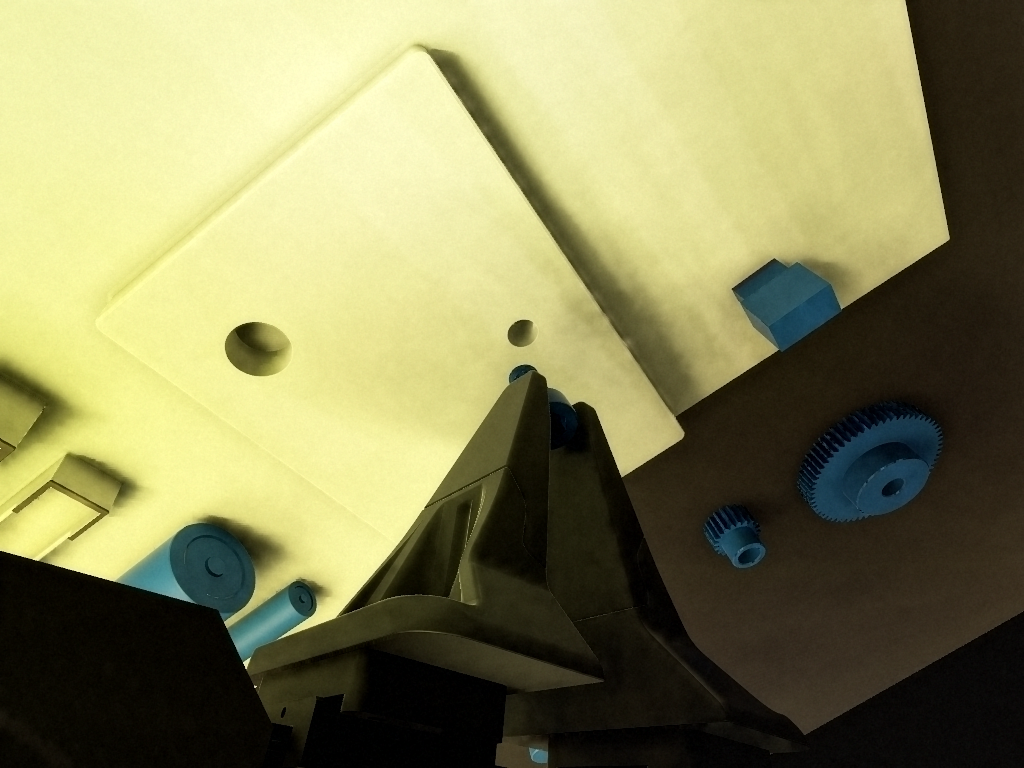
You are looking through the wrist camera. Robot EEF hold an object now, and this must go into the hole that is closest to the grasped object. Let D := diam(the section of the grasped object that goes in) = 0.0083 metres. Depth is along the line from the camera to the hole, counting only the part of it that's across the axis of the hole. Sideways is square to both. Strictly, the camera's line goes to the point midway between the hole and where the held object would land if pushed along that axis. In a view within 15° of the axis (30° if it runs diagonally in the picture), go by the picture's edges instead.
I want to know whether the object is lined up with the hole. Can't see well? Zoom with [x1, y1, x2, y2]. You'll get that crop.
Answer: [430, 290, 560, 420]
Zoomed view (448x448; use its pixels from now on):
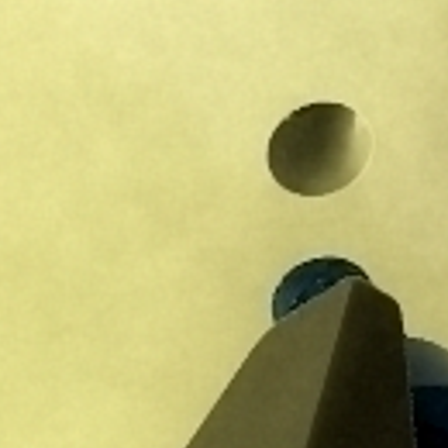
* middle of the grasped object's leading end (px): [321, 301]
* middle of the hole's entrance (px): [320, 150]
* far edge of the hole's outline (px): [337, 191]
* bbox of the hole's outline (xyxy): [268, 103, 371, 196]
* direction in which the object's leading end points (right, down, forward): [-0.22, -0.41, 0.88]
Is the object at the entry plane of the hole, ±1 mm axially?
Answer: no
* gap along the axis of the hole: 18 mm
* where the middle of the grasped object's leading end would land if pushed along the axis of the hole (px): [275, 190]
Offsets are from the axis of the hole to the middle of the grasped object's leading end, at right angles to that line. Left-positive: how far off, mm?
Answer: 5 mm
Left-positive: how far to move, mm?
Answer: -5 mm
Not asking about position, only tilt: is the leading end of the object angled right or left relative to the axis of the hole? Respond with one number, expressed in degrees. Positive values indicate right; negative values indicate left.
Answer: -3.8
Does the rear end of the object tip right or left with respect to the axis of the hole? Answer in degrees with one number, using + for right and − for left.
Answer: +3.8
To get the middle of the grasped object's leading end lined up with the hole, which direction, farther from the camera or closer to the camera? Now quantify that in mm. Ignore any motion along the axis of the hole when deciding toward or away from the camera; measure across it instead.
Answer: closer, 2 mm
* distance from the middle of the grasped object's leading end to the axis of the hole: 5 mm
